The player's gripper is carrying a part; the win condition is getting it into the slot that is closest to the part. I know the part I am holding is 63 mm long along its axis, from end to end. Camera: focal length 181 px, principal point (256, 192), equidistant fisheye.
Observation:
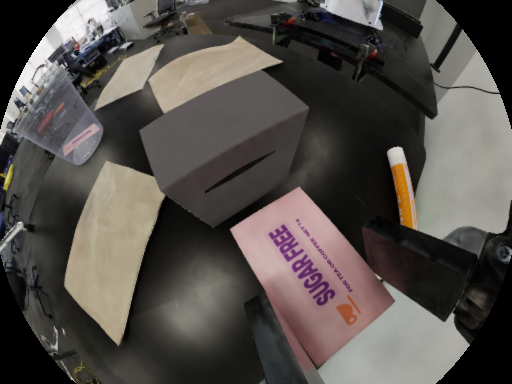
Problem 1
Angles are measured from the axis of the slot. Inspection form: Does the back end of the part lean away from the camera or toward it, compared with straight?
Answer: The back end leans 18° toward the camera.

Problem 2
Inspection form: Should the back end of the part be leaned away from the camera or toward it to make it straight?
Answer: The back end should be leaned 18° away from the camera.

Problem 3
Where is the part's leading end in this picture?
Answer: (265, 206)

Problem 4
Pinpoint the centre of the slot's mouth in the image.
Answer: (241, 170)

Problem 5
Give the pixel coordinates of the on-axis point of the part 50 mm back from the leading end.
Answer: (341, 309)

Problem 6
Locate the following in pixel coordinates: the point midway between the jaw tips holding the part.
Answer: (322, 279)

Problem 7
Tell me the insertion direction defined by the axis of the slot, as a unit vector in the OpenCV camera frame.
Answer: [-0.56, -0.78, 0.29]

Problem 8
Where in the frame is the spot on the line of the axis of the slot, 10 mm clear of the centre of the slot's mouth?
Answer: (253, 187)

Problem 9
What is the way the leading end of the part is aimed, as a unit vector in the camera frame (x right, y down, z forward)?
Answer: [-0.48, -0.66, 0.58]

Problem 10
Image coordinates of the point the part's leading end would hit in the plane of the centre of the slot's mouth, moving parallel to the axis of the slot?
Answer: (240, 171)
